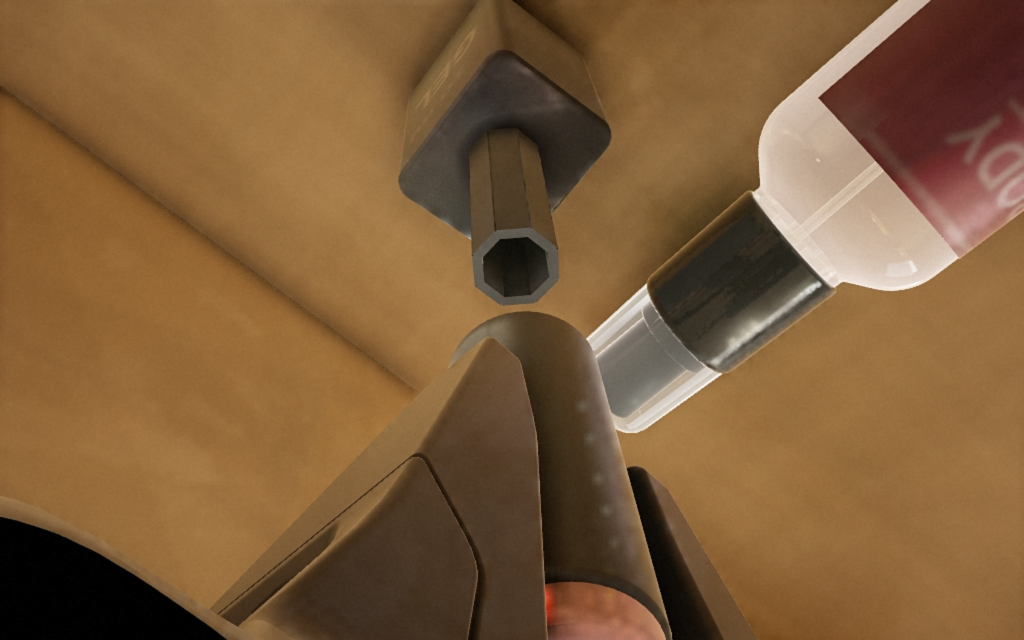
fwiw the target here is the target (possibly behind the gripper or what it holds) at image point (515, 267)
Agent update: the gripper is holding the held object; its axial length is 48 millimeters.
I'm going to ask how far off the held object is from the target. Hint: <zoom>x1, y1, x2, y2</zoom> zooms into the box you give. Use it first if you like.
<zoom>220, 10, 850, 640</zoom>
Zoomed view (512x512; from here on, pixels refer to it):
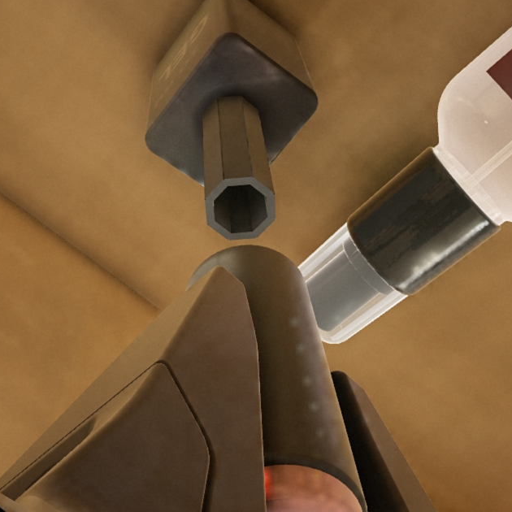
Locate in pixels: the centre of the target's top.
(240, 209)
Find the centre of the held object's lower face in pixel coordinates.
(246, 301)
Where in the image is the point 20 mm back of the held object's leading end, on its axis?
(258, 384)
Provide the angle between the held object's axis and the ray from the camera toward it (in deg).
29
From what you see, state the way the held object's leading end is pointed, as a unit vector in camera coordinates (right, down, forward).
[-0.06, -0.42, 0.91]
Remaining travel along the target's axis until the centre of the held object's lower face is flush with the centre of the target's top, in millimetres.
32 mm
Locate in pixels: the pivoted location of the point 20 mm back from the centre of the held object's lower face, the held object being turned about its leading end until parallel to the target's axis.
(256, 398)
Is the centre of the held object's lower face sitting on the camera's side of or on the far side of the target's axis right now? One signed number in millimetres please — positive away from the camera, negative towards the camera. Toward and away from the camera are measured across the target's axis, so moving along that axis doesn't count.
-3
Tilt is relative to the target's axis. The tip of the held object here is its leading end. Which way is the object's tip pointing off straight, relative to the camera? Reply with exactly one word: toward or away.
away
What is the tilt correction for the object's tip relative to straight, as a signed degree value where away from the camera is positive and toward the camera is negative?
-6°
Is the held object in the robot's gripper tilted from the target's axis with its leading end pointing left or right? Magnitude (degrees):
1 degree left
